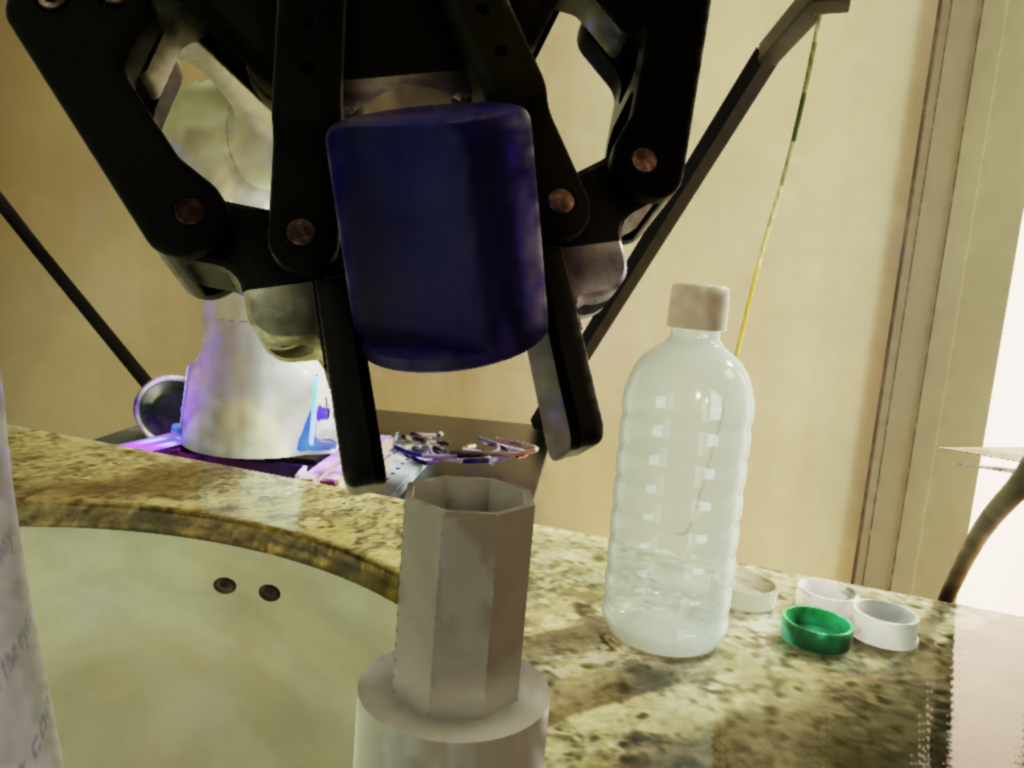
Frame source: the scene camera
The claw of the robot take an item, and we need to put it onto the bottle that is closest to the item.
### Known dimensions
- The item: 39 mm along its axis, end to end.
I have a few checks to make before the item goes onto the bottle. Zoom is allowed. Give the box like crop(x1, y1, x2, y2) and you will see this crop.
crop(130, 30, 680, 580)
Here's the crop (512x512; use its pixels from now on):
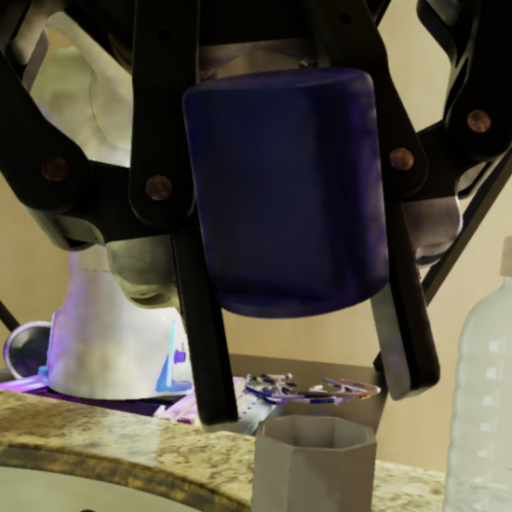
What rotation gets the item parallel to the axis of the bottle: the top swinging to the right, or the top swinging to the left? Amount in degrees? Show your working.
Leading end at [301, 282]
30 mm back along its center line: [282, 128]
If it were straight, that would be at [312, 127]
The difference has a component of 27.8 px to the left
At about 5.39 px/mm, that's 27.8 / 5.39 = 5.2 mm
Its top leans asin(5.2 / 30) = 10° that way, so its leading end points to the right
Answer: right, 10 deg
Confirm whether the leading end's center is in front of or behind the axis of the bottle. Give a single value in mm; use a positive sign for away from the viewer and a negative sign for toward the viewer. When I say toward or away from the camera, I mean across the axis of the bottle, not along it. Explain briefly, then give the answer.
Leading end at [301, 282], bottle at [316, 431]
Gap along the axis ≈ 26.7 mm
Pushed straight on, it lands at [291, 413]
Its miss has a component of 15.9 px away from the viewer
Scale that way ≈ 1.4 px/mm
Offset = 15.9 / 1.4 = 11.4 mm
Answer: 11.4
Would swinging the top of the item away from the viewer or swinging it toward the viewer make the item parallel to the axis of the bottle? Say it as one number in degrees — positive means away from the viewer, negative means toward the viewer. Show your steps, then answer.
If it were straight, the item would be seen about 85° from end-on
It's seen about 69° from end-on
Its top leans 85 - 69 = 16° toward the viewer, so its leading end points away from the viewer
Answer: 16
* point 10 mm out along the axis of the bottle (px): [320, 379]
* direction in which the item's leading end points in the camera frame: [0.08, 0.90, 0.42]
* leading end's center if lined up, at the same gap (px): [327, 290]
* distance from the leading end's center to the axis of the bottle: 12.5 mm
